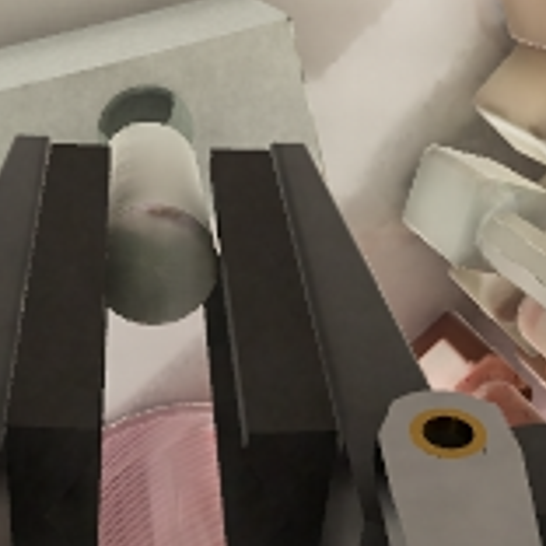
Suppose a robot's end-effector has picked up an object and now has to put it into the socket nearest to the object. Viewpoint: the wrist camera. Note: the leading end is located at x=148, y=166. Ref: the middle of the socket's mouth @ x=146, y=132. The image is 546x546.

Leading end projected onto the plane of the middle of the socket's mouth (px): x=134, y=133
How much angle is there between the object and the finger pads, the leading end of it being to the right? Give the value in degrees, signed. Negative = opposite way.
-1
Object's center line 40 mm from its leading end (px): x=159, y=245
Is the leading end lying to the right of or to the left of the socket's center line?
Left
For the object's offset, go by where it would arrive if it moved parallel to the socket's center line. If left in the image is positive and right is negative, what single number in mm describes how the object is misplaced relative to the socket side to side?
+2 mm
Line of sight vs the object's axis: 14 degrees
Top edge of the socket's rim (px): x=145, y=84
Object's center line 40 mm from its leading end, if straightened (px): x=184, y=246
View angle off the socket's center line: 14 degrees
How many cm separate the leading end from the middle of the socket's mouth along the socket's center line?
Can't tell exactly when looking along the axis: about 1.3 to 3.4 cm. A side view would settle it.
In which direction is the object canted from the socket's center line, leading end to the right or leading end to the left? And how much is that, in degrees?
Right, 4 degrees
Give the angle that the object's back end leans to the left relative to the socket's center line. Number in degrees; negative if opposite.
+4
